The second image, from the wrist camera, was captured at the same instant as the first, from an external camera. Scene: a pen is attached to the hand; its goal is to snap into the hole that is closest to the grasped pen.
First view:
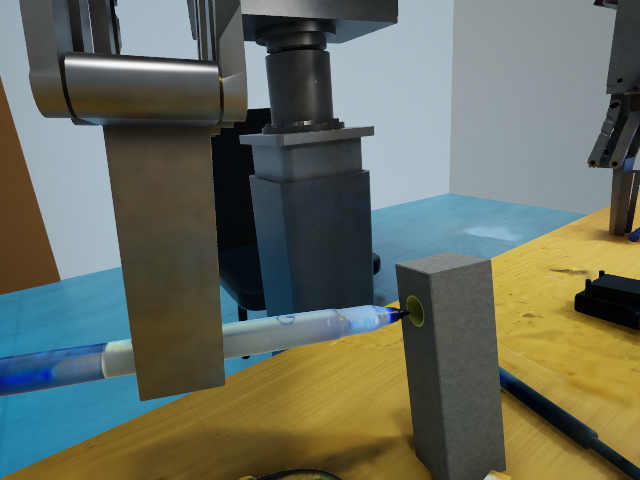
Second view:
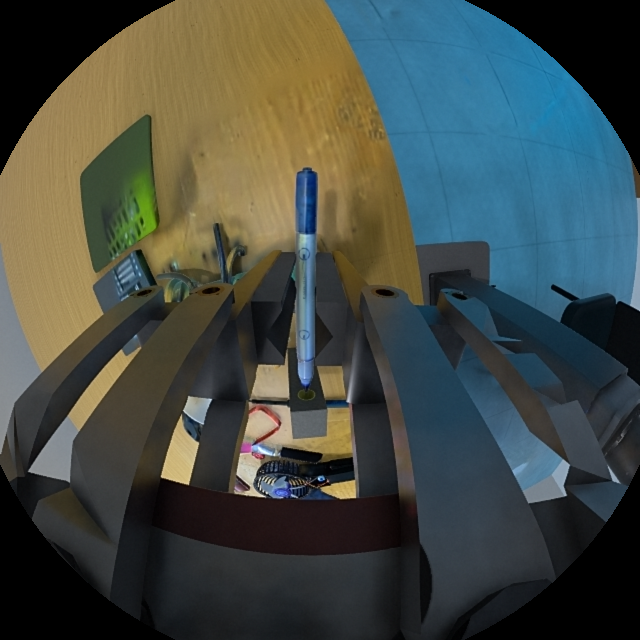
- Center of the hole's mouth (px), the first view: (415, 310)
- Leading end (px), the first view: (411, 311)
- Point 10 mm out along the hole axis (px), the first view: (390, 317)
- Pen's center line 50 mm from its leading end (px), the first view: (271, 334)
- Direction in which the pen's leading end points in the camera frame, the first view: [0.95, -0.08, 0.31]
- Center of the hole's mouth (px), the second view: (306, 394)
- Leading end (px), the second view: (306, 392)
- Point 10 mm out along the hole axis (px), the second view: (306, 382)
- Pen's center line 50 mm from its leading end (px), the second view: (305, 322)
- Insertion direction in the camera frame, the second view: [-0.01, 0.93, 0.37]
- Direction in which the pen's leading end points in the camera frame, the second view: [-0.03, 0.89, 0.45]
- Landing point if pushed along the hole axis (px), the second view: (306, 394)
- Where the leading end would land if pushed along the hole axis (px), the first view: (415, 310)
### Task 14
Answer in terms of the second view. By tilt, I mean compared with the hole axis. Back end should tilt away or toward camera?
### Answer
away
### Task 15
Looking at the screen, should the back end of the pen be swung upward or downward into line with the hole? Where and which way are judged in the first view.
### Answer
downward
